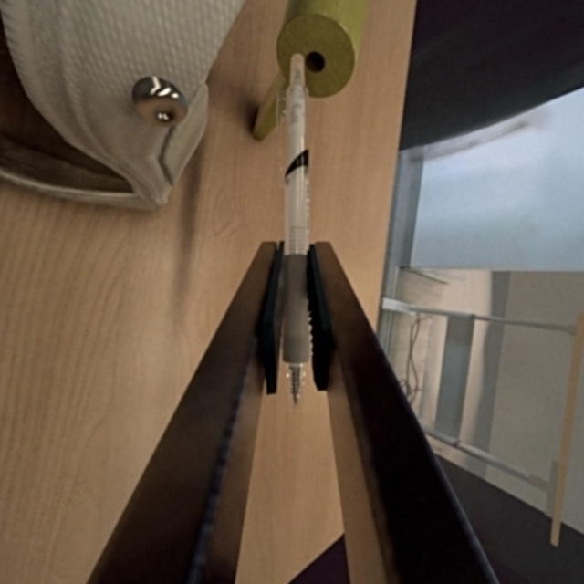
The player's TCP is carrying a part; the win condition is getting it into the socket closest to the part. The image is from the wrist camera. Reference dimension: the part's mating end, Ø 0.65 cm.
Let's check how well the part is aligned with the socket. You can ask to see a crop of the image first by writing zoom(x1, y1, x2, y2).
zoom(230, 0, 410, 180)
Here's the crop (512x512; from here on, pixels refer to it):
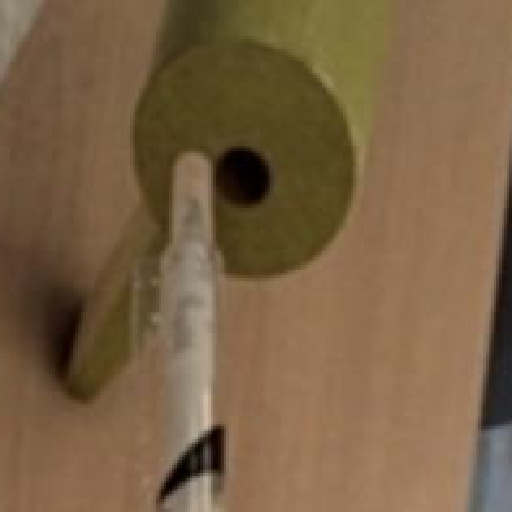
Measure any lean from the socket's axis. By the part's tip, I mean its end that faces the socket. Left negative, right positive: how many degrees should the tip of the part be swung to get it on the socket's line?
12°
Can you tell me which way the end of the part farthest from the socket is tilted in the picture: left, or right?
Right
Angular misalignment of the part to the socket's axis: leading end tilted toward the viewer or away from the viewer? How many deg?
3° away
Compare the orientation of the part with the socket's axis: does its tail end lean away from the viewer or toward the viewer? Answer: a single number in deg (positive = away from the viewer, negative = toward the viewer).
-3
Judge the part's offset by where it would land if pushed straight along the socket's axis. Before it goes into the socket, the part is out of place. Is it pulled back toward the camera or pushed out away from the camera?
Pulled back
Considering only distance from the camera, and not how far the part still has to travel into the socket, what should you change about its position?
Move it farther from the camera
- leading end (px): (191, 169)
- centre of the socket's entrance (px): (242, 178)
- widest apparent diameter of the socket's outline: 58 px
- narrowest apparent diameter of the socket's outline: 51 px
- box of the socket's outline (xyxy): [216, 148, 269, 205]
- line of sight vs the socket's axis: 42°
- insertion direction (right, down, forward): [0.22, -0.97, 0.08]
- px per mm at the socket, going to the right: 6.1
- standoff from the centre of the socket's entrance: 0.0090 m
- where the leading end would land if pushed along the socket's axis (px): (204, 117)
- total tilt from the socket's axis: 12°
